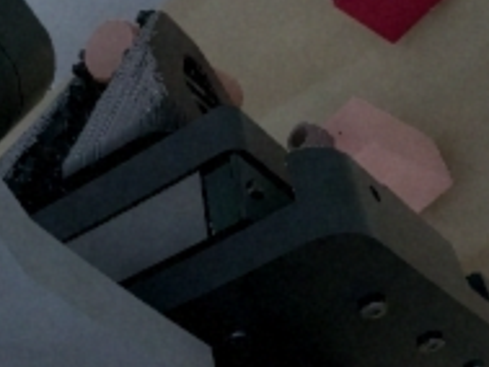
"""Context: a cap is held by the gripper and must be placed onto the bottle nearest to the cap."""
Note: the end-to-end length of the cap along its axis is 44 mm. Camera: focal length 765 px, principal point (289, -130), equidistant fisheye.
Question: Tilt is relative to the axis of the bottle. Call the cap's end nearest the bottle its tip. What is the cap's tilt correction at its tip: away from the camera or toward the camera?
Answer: The tip needs 24° toward the camera.

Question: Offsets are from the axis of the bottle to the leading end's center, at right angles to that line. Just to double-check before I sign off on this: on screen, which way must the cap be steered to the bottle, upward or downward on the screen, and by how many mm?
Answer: Upward, 2.0 mm

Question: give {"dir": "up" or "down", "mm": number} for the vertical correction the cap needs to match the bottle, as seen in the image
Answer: {"dir": "up", "mm": 2.0}
